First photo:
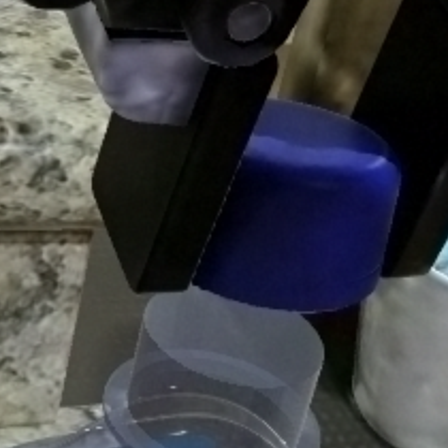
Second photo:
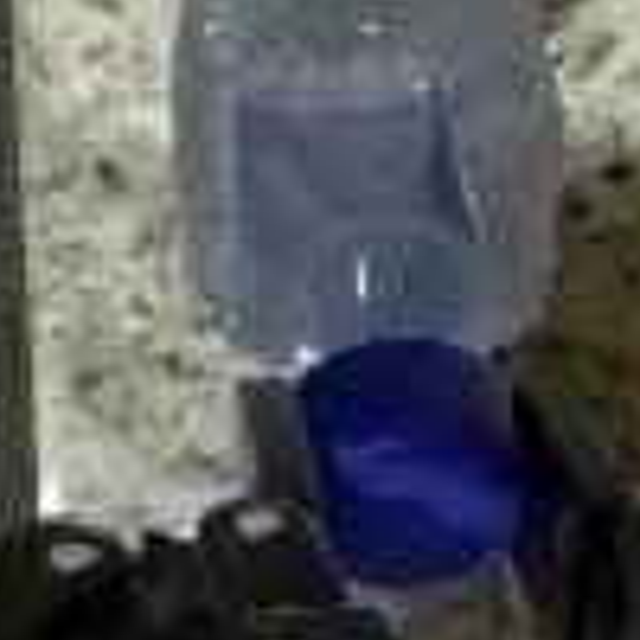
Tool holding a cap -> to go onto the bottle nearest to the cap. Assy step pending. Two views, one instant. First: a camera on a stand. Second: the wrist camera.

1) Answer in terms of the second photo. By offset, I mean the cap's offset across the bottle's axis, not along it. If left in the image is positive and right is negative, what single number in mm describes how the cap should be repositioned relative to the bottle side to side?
-2 mm
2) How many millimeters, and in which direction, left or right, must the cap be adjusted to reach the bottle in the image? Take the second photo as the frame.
2 mm, right
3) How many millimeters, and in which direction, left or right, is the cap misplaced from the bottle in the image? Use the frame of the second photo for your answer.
2 mm, left
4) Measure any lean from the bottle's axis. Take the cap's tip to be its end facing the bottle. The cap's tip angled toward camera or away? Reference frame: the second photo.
toward
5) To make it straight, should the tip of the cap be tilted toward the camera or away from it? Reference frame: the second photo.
The tip should be tilted 3.9° away from the camera.
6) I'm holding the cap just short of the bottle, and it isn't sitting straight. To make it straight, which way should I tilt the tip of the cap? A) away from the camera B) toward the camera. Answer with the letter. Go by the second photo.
A
